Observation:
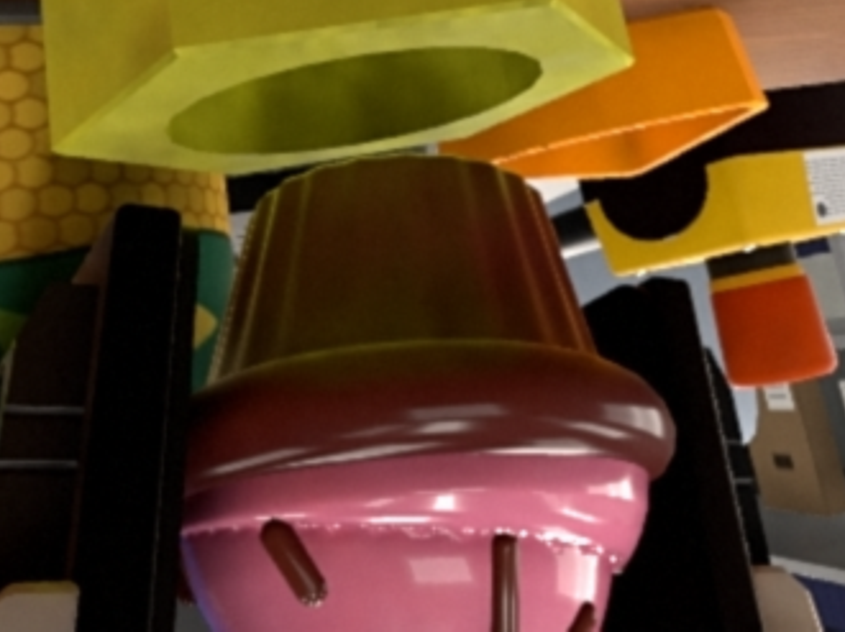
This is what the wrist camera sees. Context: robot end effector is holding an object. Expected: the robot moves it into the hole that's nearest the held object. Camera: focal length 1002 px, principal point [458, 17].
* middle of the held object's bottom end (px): [398, 214]
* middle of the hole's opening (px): [359, 107]
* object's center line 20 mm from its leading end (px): [407, 398]
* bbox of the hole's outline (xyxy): [166, 46, 542, 154]
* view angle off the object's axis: 67 deg
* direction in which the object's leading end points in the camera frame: [-0.08, -0.83, 0.55]
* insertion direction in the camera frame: [-0.19, -0.94, 0.30]
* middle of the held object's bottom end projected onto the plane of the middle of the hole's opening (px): [382, 121]
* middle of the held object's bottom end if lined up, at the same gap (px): [375, 208]
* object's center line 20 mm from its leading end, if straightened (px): [430, 400]

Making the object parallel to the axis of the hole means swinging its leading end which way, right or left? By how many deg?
7 deg left

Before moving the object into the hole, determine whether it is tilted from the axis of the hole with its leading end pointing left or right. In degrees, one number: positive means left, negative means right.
-7

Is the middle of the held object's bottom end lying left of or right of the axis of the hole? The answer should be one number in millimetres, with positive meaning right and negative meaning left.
2.3

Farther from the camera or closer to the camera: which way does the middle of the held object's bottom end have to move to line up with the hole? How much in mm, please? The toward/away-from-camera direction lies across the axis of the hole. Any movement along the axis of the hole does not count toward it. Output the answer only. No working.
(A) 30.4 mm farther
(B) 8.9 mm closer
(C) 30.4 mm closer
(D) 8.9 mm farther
B

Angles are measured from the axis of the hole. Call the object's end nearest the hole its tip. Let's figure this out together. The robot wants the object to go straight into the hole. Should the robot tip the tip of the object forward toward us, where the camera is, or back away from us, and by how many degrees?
Forward toward us, 16 degrees.

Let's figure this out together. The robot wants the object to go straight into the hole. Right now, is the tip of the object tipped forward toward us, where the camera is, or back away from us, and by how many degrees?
Back away from us, 16 degrees.
